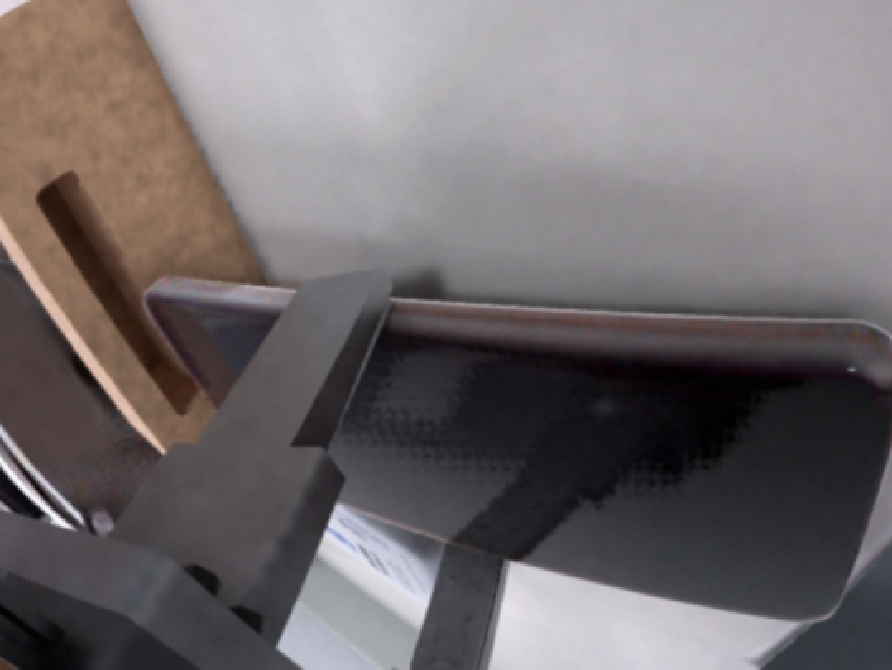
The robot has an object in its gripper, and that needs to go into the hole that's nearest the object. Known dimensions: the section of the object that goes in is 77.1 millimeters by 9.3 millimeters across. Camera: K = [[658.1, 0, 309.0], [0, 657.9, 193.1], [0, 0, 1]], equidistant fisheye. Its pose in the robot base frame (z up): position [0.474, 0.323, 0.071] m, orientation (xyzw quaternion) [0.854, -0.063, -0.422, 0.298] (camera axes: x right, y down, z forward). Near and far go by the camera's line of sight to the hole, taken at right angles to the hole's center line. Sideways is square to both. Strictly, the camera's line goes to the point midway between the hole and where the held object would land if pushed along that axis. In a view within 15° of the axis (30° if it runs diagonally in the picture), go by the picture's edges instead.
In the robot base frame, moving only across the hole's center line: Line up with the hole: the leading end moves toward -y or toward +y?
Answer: +y
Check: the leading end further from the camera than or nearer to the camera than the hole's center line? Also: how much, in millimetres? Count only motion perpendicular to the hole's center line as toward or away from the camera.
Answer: 34.1 mm further
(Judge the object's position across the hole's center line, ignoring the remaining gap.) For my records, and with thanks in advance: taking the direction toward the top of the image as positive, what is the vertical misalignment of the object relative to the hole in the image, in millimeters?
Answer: -5.4 mm
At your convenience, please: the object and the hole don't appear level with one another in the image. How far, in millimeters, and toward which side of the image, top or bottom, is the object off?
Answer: Toward the bottom, 5.4 mm
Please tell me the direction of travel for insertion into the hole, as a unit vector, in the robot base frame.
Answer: [-1.00, -0.03, 0.00]
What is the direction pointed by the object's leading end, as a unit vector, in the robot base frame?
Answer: [-0.98, -0.11, 0.16]
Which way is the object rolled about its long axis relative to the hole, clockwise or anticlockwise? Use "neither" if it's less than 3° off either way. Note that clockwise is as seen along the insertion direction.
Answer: neither
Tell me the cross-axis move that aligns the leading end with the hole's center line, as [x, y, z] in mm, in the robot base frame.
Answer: [-1.0, 34.0, 5.7]
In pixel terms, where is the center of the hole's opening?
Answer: (129, 305)
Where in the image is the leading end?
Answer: (211, 384)
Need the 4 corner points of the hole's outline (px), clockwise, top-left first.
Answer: (31, 195), (73, 167), (212, 392), (180, 419)
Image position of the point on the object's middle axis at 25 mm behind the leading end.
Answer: (266, 401)
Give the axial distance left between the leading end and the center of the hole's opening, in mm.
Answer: 5.2
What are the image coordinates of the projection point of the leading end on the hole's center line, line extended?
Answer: (137, 310)
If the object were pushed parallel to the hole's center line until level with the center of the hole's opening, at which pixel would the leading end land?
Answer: (202, 378)
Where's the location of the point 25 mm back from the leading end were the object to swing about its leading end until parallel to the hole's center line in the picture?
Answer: (260, 417)
